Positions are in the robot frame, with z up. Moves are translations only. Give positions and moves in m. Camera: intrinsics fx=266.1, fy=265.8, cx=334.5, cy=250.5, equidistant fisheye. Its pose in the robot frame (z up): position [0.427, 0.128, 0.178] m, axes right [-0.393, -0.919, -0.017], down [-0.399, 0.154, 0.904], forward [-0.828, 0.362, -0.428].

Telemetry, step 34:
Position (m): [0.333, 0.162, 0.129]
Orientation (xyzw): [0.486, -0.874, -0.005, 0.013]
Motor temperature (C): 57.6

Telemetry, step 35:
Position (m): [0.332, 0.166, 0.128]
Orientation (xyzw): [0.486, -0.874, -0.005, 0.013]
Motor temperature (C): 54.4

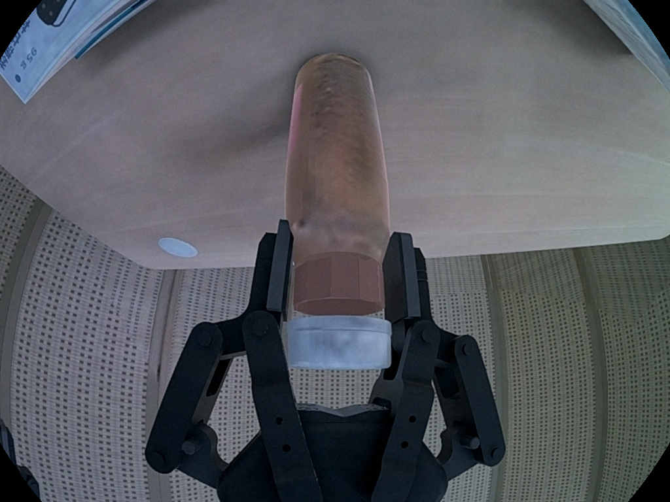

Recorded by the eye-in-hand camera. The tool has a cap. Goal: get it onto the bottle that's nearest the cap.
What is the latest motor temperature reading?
54.4 C
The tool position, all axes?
[0.332, 0.166, 0.128]
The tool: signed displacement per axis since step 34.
[-0.001, 0.004, -0.001]
